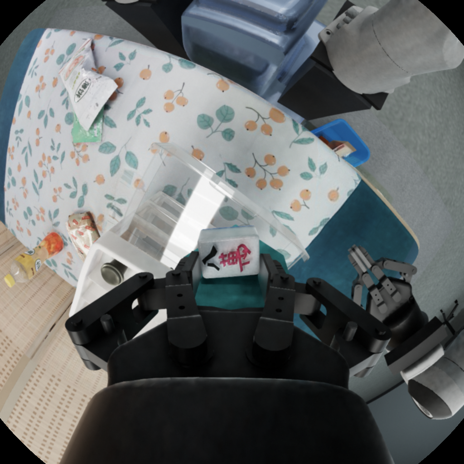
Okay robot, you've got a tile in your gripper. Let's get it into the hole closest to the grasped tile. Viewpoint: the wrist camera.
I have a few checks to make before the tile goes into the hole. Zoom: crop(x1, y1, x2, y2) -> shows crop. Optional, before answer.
crop(170, 200, 300, 330)
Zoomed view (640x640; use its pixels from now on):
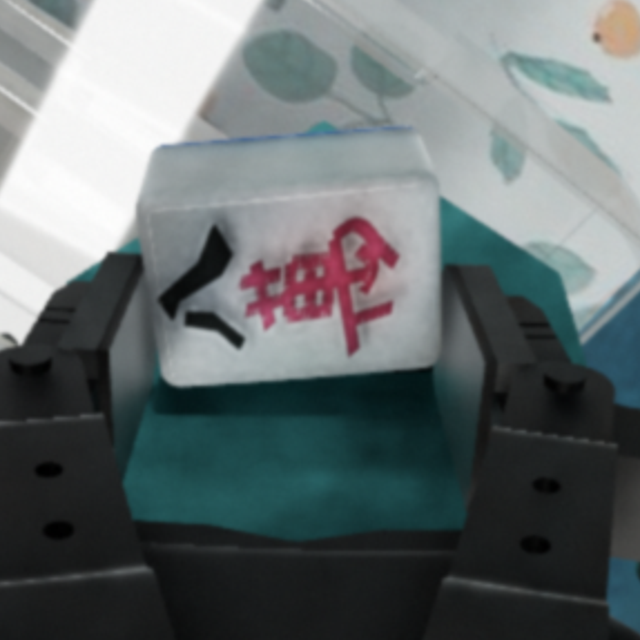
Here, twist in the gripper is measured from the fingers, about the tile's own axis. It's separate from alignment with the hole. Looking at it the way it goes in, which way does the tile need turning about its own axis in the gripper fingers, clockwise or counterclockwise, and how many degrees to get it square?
2° clockwise
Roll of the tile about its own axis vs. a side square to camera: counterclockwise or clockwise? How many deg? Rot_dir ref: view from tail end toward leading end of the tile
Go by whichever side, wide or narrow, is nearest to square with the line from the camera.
clockwise, 1 deg
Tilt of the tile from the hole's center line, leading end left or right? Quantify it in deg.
right, 1 deg
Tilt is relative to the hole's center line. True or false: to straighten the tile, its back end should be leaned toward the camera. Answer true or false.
true
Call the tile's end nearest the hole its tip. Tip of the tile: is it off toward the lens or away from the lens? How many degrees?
Toward the lens, 4°
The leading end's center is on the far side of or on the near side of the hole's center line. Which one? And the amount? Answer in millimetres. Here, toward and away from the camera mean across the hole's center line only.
near side, 5 mm
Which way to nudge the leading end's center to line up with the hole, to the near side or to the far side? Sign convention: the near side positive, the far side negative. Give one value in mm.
-5
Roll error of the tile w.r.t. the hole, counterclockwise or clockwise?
counterclockwise
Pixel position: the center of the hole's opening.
[300, 366]
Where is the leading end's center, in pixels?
[300, 346]
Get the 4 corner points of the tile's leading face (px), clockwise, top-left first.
[175, 321], [422, 302], [441, 371], [164, 392]
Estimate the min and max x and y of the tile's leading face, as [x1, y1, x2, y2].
[164, 302, 441, 392]
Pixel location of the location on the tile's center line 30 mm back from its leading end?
[286, 177]
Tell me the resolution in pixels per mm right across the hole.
5.9
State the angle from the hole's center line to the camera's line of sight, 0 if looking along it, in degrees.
53 deg
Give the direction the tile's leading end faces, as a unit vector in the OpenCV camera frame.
[0.07, 0.92, 0.37]
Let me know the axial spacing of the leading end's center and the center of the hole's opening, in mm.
8 mm
